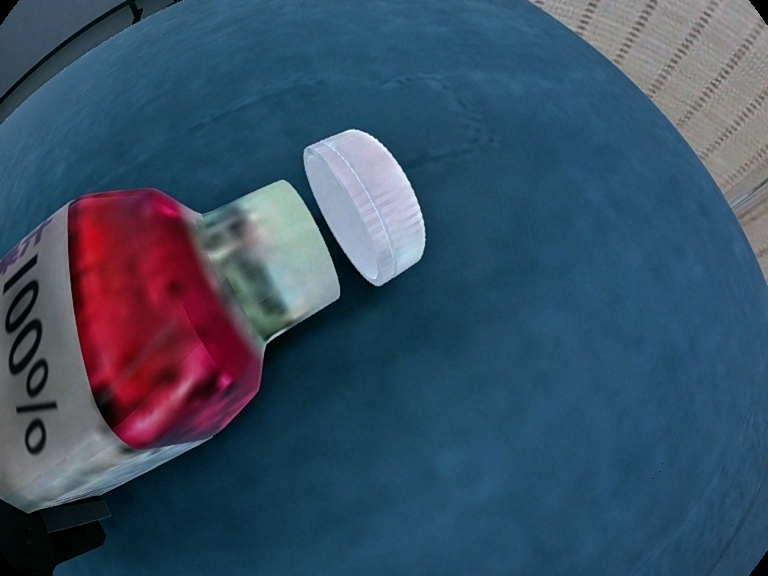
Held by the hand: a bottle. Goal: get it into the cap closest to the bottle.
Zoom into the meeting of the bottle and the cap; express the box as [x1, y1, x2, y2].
[0, 60, 470, 530]
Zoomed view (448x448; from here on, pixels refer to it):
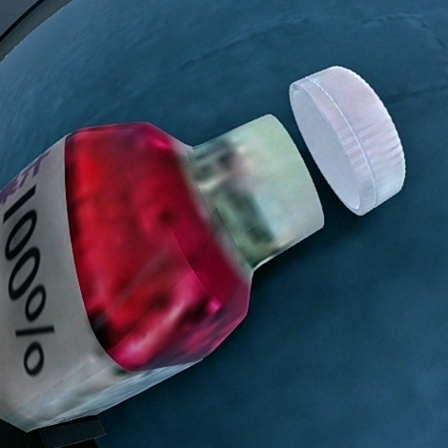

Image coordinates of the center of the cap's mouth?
(324, 150)

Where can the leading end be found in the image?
(292, 172)

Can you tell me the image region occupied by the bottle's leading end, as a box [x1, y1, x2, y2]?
[265, 114, 325, 227]

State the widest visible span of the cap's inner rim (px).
133 px

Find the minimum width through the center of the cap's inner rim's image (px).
28 px

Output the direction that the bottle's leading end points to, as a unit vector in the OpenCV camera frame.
[0.81, -0.47, 0.34]

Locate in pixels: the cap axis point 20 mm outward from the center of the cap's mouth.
(256, 188)

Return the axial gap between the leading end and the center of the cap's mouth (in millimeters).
9.8 mm

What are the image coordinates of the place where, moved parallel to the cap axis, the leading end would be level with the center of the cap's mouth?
(324, 154)

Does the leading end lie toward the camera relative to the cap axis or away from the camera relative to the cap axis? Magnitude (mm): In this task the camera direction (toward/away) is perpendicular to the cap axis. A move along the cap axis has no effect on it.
Away, 2.0 mm

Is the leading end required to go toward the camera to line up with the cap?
Yes

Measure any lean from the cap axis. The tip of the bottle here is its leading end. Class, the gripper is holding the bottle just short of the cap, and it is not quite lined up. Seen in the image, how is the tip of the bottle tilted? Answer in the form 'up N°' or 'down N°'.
down 2°

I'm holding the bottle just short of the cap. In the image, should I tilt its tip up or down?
Up

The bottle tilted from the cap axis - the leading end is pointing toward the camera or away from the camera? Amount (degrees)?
Away, 7 deg

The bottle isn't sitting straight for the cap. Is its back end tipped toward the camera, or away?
Toward
